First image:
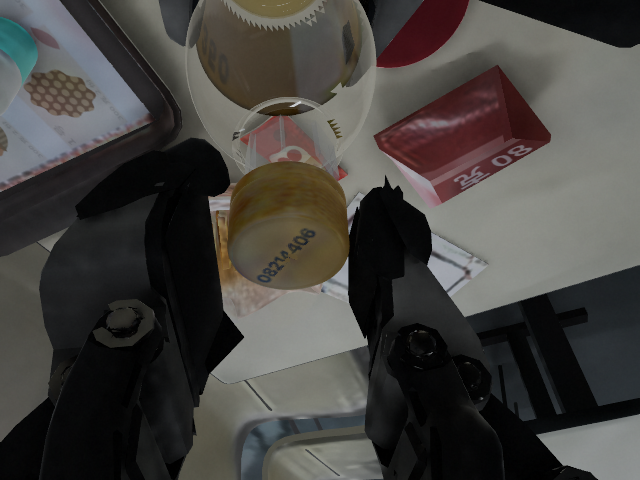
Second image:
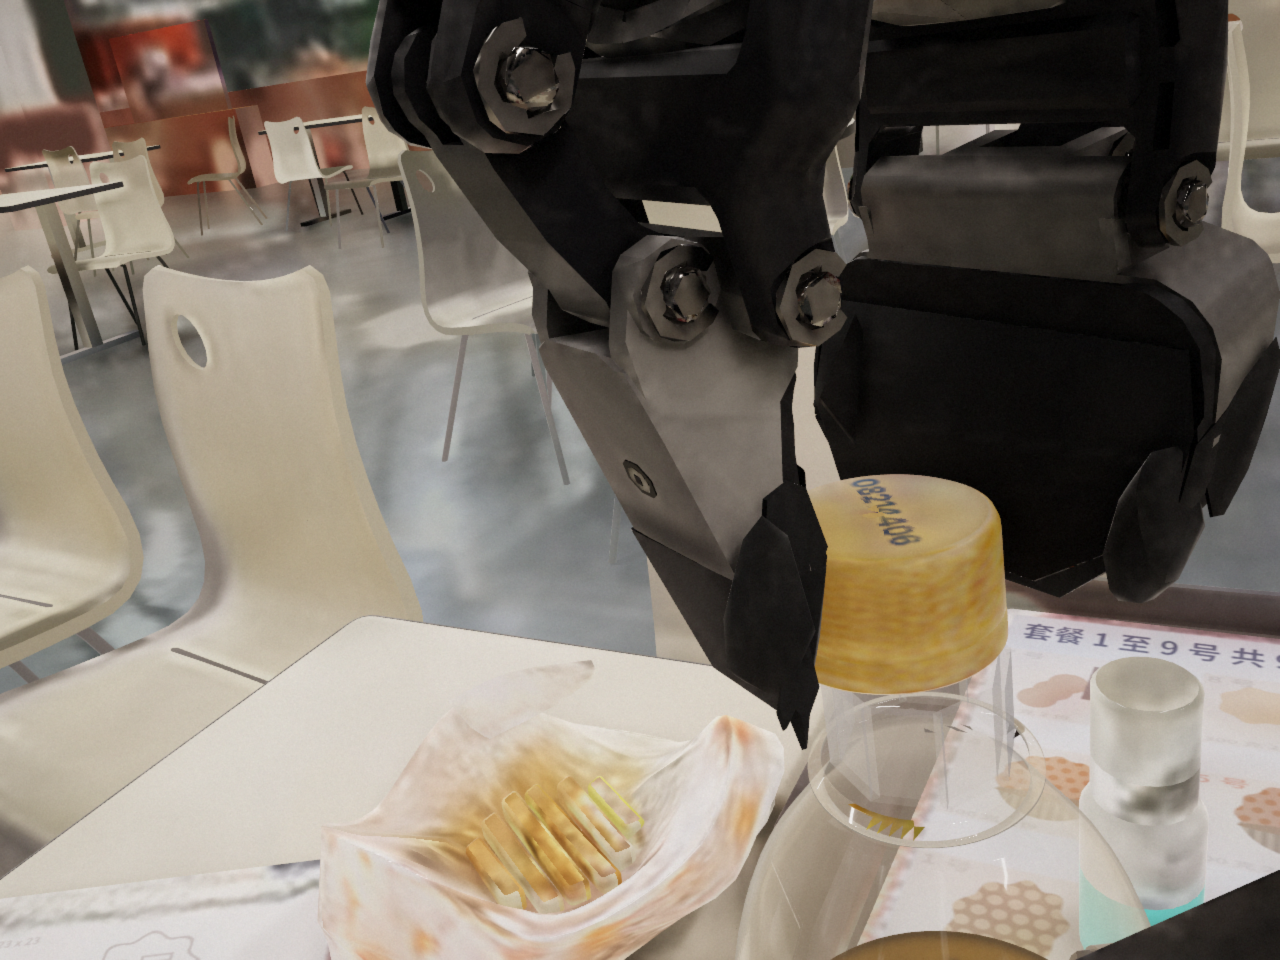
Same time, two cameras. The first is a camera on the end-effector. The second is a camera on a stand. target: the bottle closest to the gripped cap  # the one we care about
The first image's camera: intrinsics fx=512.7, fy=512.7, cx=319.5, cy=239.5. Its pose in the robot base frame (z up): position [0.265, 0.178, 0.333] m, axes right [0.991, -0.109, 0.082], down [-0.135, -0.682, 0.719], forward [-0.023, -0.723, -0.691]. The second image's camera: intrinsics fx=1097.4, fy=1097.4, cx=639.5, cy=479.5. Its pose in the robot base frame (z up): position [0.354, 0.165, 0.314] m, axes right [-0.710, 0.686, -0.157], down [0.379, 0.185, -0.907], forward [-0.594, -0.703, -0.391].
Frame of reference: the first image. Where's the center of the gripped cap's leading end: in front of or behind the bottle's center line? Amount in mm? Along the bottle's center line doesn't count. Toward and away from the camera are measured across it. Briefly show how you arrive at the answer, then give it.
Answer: The first image: leading end at (288, 204), bottle at (292, 185)
The second image: leading end at (889, 634), bottle at (915, 661)
Let g be the gap along the axis, d the offset away from the first image's camera, and s the offset to the right in the first image
s ≈ -1.2 mm
In the first image it looks 4.8 mm out along the axis: 0.64 g + 0.77 d + 0.01 s = 4.8
In the second image it looks -3.0 mm across the axis (right is positive): -0.75 d - 0.66 s = -3.0
Solving: g = 1.4 mm, d = 5.1 mm
Answer: 5.1 mm behind
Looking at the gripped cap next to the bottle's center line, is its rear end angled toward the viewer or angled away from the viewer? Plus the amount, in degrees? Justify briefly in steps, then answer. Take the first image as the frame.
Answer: Leading end at (288, 204)
10 mm back along its center line: (288, 233)
If it were straight, that would be at (290, 232)
The difference has a component of 1.0 px away from the viewer
At about 2.93 px/mm, that's 1.0 / 2.93 = 0.3 mm
Its rear end leans asin(0.3 / 10) = 2° that way, so its leading end points toward the viewer
Answer: 2 deg away
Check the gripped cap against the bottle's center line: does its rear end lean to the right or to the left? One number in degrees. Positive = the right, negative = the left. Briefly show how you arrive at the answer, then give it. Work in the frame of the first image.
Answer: Leading end at (288, 204)
10 mm back along its center line: (288, 233)
If it were straight, that would be at (290, 232)
The difference has a component of 1.5 px to the left
At about 4.17 px/mm, that's 1.5 / 4.17 = 0.4 mm
Its rear end leans asin(0.4 / 10) = 2° that way, so its leading end points to the right
Answer: -2
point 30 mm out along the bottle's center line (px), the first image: (298, 278)
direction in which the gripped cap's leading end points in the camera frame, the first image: [-0.04, -0.74, 0.67]
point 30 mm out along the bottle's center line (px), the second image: (900, 441)
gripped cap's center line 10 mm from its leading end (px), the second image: (883, 564)
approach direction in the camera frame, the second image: [0.16, 0.91, 0.39]
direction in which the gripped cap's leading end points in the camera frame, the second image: [0.15, 0.93, 0.35]
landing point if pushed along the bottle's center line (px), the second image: (890, 644)
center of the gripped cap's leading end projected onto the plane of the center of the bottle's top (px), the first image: (288, 200)
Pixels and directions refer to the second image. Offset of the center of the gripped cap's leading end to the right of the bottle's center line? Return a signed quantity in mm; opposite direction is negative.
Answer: -3.0
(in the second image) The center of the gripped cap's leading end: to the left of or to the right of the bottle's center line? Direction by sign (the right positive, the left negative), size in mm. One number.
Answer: -3.0
